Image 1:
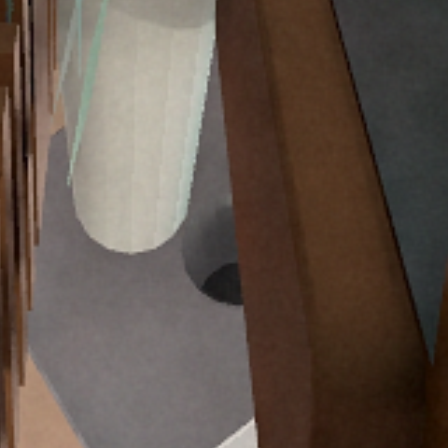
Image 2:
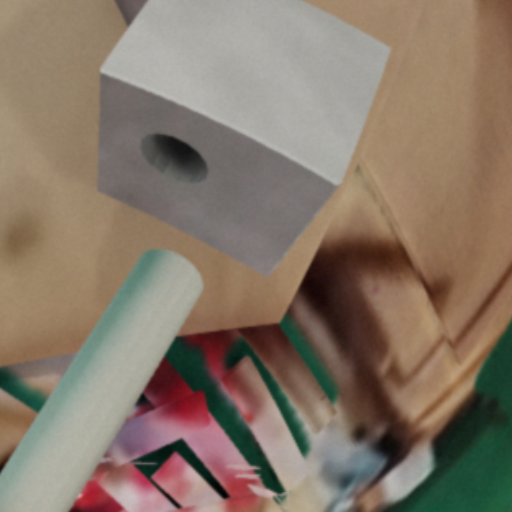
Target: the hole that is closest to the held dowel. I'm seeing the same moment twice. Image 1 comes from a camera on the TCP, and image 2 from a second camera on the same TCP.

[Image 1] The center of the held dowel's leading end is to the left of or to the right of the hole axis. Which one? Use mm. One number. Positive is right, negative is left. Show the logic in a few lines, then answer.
Leading end at (131, 196), hole at (236, 247)
Gap along the axis ≈ 15.0 mm
Pushed straight in, it lands at (147, 250)
Its miss has a component of 88.6 px left
Scale that way ≈ 9.9 px/mm
Offset = 88.6 / 9.9 = 8.9 mm
Answer: -8.9
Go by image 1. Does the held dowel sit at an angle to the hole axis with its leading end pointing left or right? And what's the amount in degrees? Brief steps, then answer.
Leading end at (131, 196)
30 mm back along its center line: (134, 77)
If it were straight, that would be at (88, 47)
The difference has a component of 40.2 px right
At about 13.86 px/mm, that's 40.2 / 13.86 = 2.9 mm
Its tail end leans asin(2.9 / 30) = 6° that way, so its leading end points left
Answer: 6° left
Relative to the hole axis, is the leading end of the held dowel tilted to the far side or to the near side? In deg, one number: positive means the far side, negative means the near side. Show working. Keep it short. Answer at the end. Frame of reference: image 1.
Leading end at (131, 196)
30 mm back along its center line: (134, 77)
If it were straight, that would be at (88, 47)
The difference has a component of 37.1 px to the near side
At about 12.54 px/mm, that's 37.1 / 12.54 = 3.0 mm
Its tail end leans asin(3.0 / 30) = 6° that way, so its leading end points to the far side
Answer: 6
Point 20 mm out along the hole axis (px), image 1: (228, 172)
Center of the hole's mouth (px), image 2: (173, 159)
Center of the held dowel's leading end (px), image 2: (174, 268)
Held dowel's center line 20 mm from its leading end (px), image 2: (110, 371)
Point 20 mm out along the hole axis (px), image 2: (117, 259)
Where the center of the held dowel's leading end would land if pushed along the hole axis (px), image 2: (212, 196)
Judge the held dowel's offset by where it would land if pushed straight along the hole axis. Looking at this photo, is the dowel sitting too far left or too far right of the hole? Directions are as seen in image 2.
It's sitting too far right.
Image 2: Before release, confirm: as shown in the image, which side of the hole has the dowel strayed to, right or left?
Right
